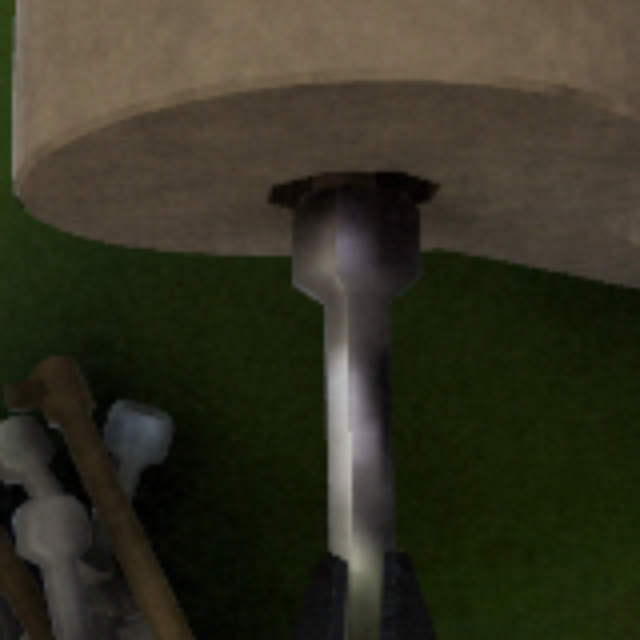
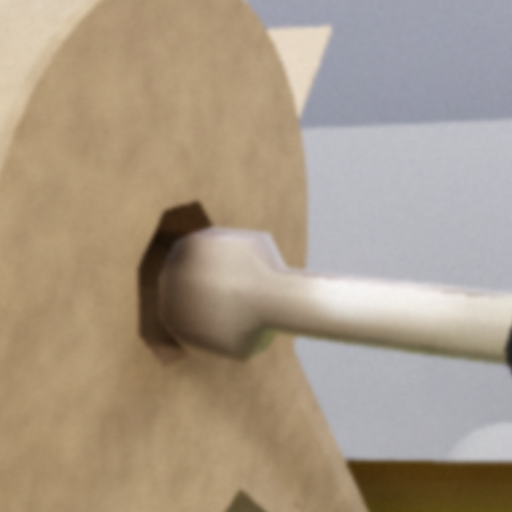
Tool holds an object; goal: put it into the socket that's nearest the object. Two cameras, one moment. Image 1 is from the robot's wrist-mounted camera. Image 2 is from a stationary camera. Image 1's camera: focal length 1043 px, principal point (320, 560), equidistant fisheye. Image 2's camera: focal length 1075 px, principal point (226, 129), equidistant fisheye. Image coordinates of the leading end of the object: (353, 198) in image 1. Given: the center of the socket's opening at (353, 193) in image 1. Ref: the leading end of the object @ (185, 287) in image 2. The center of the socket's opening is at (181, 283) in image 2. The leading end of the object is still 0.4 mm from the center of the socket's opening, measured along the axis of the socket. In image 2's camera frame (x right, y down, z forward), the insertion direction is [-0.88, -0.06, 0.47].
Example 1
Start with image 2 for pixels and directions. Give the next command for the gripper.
It's lined up and straight, so slide it straight in.

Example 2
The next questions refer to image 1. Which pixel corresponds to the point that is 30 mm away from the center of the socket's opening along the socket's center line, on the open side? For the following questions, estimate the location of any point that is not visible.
(368, 551)

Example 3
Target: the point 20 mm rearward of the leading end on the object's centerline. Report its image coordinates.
(359, 435)

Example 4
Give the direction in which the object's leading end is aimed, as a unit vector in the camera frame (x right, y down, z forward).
[-0.02, -1.00, -0.09]

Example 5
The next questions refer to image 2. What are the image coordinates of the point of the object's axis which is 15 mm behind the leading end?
(343, 308)

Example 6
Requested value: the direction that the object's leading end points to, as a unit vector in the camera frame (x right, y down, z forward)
[-0.87, -0.05, 0.48]

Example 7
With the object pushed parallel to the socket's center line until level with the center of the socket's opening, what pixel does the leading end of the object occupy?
(181, 286)

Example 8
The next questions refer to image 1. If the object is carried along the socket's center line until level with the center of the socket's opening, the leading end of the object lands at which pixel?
(353, 194)

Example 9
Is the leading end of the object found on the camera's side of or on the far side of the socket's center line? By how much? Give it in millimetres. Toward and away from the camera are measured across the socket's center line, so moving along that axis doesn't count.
0.3 mm to the far side
